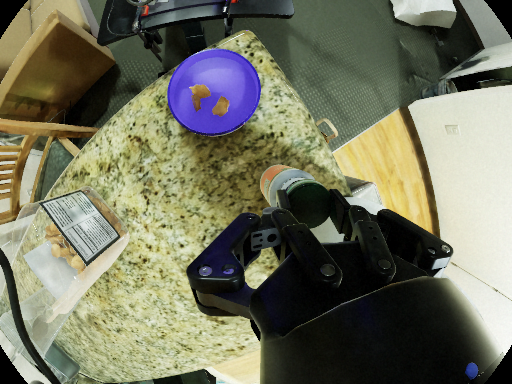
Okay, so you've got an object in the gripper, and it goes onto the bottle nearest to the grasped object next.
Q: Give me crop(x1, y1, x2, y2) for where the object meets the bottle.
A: crop(250, 160, 350, 260)
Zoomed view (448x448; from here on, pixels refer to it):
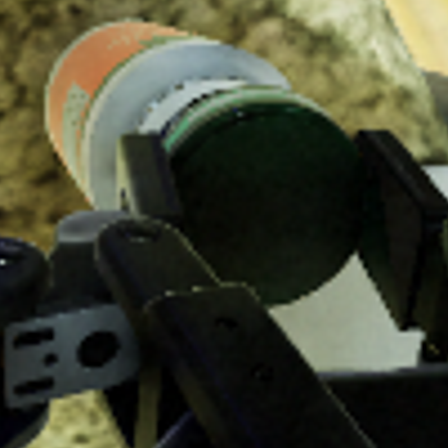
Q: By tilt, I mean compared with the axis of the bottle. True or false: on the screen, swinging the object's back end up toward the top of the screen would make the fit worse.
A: False
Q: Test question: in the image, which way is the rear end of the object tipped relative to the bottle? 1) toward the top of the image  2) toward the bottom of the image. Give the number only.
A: 2
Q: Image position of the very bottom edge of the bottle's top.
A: [230, 277]
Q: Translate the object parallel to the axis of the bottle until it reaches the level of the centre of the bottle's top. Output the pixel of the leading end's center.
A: [243, 180]
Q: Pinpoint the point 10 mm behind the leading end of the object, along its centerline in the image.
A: [262, 205]
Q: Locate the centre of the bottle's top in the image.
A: [235, 184]
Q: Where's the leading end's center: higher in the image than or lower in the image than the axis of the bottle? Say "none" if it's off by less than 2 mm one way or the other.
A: none
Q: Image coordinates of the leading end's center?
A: [251, 185]
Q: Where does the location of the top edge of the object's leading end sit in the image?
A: [259, 83]
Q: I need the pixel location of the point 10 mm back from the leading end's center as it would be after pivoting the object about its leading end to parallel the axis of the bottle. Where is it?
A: [269, 199]
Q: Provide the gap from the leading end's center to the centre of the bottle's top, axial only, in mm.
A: 4.5 mm
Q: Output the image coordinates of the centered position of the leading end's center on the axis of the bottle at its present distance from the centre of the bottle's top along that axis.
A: [242, 189]
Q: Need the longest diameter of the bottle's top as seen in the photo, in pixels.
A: 194 px
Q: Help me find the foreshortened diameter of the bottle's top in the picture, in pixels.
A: 176 px
